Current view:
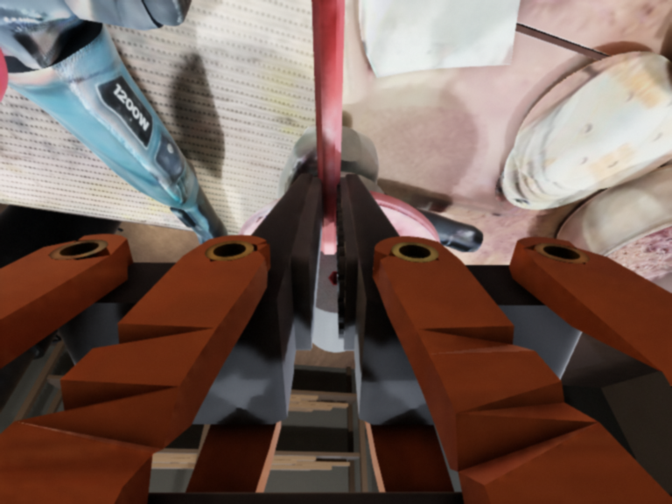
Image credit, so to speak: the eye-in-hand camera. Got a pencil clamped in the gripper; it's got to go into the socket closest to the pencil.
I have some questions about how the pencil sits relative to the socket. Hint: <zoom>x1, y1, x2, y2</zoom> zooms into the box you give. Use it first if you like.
<zoom>270, 180, 430, 340</zoom>
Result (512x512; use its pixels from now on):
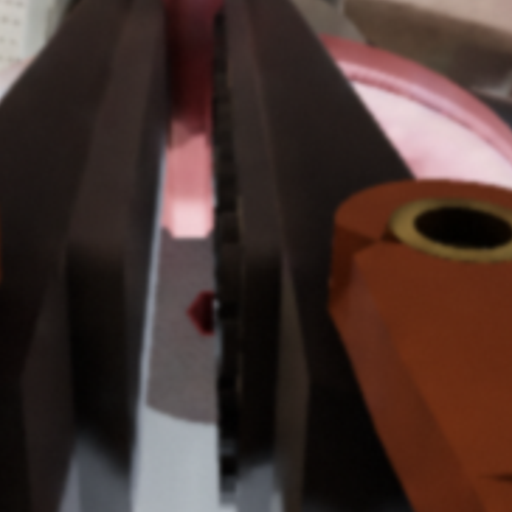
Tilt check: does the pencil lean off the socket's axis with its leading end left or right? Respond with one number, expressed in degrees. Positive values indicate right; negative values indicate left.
0
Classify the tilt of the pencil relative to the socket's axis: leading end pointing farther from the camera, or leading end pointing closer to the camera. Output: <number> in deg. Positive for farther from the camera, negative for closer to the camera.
-6
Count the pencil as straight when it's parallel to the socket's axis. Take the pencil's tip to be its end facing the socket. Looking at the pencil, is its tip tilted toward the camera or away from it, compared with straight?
toward
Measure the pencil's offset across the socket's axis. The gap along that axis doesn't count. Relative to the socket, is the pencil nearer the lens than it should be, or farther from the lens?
Nearer
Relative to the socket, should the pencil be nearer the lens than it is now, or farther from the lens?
Farther
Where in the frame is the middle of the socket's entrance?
(217, 313)
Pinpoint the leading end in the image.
(189, 219)
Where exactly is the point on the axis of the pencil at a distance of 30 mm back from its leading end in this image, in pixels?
(189, 25)
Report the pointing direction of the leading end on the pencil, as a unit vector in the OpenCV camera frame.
[-0.01, 0.69, 0.72]
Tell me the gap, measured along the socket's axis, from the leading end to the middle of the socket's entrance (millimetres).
33.4 mm
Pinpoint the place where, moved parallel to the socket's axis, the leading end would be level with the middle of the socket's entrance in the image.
(189, 351)
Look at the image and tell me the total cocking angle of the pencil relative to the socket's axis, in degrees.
6°
